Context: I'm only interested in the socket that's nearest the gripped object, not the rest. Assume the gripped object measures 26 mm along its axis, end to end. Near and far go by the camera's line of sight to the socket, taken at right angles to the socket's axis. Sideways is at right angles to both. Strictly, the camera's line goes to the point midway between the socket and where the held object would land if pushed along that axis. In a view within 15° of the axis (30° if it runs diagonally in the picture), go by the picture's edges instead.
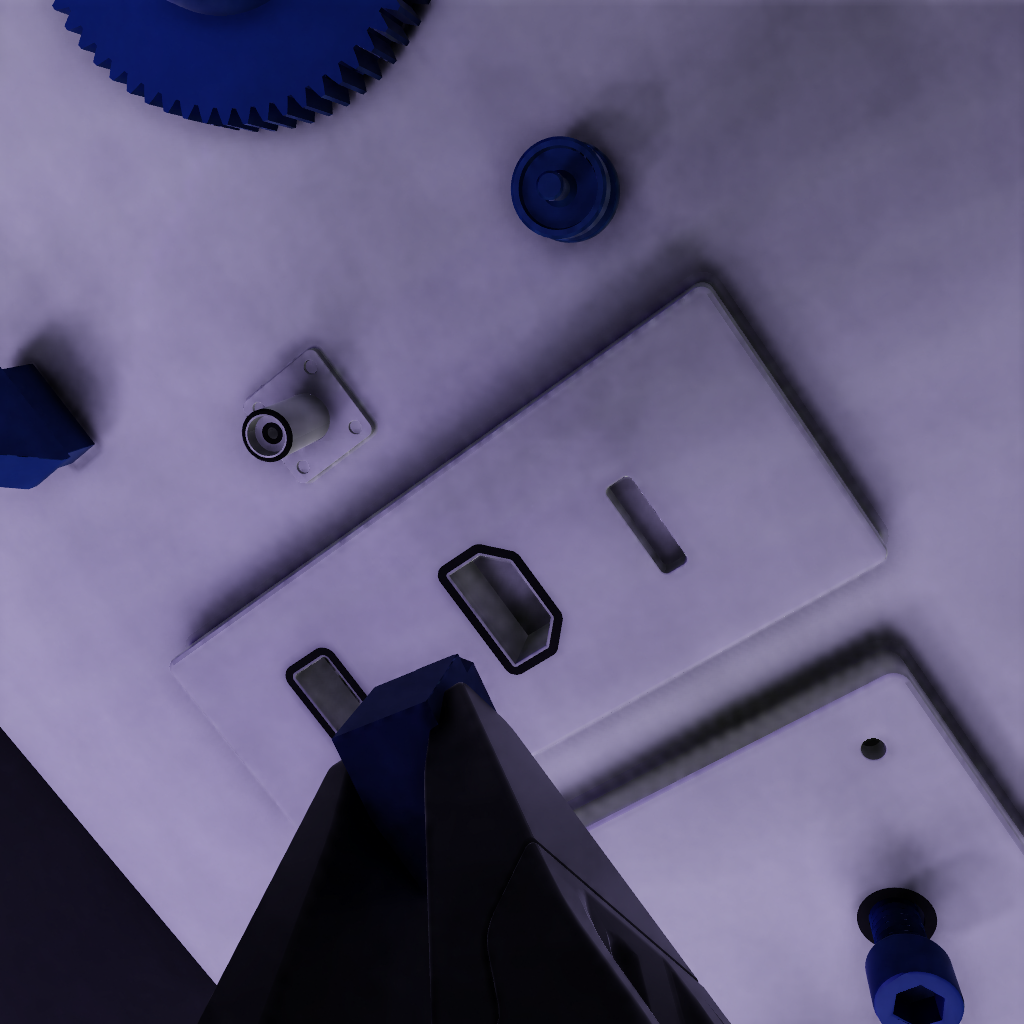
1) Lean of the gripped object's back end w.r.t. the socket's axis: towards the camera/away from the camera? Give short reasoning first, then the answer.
Leading end at (466, 712)
20 mm back along its center line: (432, 778)
If it were straight, that would be at (424, 795)
The difference has a component of 17.8 px towards the camera
At about 7.1 px/mm, that's 17.8 / 7.1 = 2.5 mm
Its back end leans asin(2.5 / 20) = 7° that way, so its leading end points away from the camera
Final answer: Towards
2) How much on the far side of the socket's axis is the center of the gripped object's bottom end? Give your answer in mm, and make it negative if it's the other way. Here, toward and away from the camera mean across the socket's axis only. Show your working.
Leading end at (466, 712), socket at (506, 605)
Gap along the axis ≈ 27.0 mm
Pushed straight in, it lands at (506, 633)
Its miss has a component of 24.7 px away from the camera
Scale that way ≈ 5.46 px/mm
Offset = 24.7 / 5.46 = 4.5 mm
Final answer: 4.5
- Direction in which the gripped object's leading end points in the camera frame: [0.15, -0.17, 0.97]
